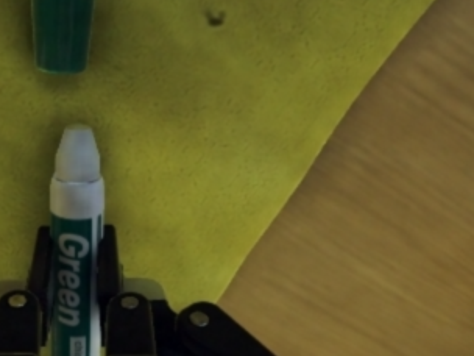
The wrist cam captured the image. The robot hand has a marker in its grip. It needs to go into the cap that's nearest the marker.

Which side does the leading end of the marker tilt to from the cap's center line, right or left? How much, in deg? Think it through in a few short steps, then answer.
Leading end at (78, 127)
50 mm back along its center line: (76, 269)
If it were straight, that would be at (72, 260)
The difference has a component of 3.7 px right
At about 2.89 px/mm, that's 3.7 / 2.89 = 1.3 mm
Its rear end leans asin(1.3 / 50) = 1° that way, so its leading end points left
Final answer: left, 1°
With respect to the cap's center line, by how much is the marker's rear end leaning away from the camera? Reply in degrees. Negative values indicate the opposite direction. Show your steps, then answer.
Leading end at (78, 127)
50 mm back along its center line: (76, 269)
If it were straight, that would be at (72, 260)
The difference has a component of 9.9 px closer to the camera
At about 1.75 px/mm, that's 9.9 / 1.75 = 5.7 mm
Its rear end leans asin(5.7 / 50) = 7° that way, so its leading end points farther from the camera
Final answer: -7
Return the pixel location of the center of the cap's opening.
(61, 67)
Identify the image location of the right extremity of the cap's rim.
(84, 68)
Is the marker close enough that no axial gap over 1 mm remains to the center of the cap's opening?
no
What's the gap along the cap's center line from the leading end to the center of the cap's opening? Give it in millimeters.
19.6 mm
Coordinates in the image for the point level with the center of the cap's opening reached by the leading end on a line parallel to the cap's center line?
(80, 67)
